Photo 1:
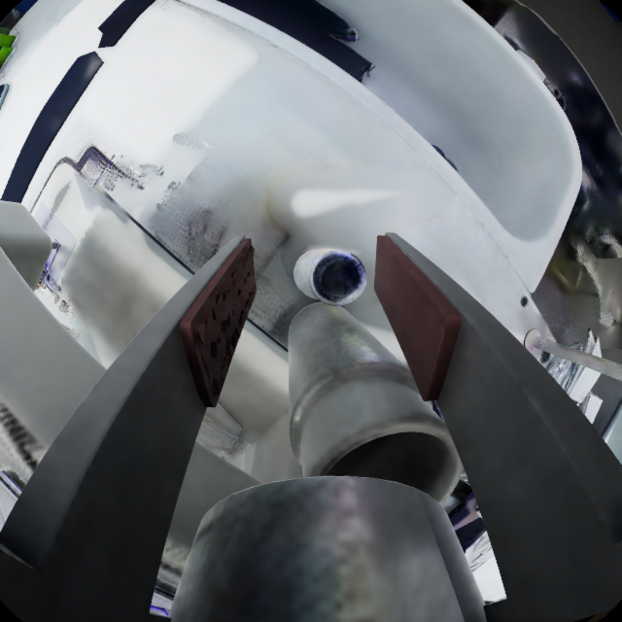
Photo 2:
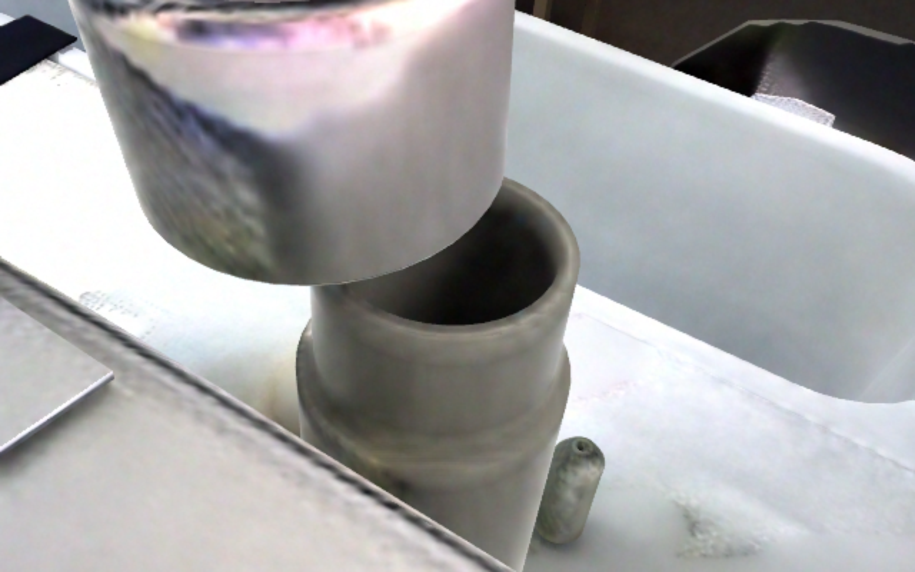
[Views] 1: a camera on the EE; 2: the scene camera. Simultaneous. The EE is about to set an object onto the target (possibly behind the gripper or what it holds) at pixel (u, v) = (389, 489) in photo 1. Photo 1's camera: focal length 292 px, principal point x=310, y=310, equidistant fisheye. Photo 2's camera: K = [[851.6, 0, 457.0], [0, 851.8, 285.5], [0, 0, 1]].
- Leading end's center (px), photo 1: x=325, y=554
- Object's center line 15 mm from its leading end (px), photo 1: x=326, y=605
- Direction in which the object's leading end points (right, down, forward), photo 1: [0.00, -0.22, 0.97]
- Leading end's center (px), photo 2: x=324, y=157
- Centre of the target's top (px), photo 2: x=444, y=242
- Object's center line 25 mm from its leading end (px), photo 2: x=306, y=26
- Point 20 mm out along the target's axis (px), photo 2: x=452, y=157
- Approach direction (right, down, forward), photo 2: [-0.08, 0.73, 0.68]
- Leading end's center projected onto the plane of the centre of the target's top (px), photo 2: x=327, y=249
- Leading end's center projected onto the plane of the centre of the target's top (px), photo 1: x=317, y=499
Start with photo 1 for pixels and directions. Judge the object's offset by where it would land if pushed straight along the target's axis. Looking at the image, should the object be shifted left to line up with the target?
No
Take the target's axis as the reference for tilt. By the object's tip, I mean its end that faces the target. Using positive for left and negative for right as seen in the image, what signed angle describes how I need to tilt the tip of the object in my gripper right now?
5.0°
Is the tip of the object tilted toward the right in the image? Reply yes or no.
yes
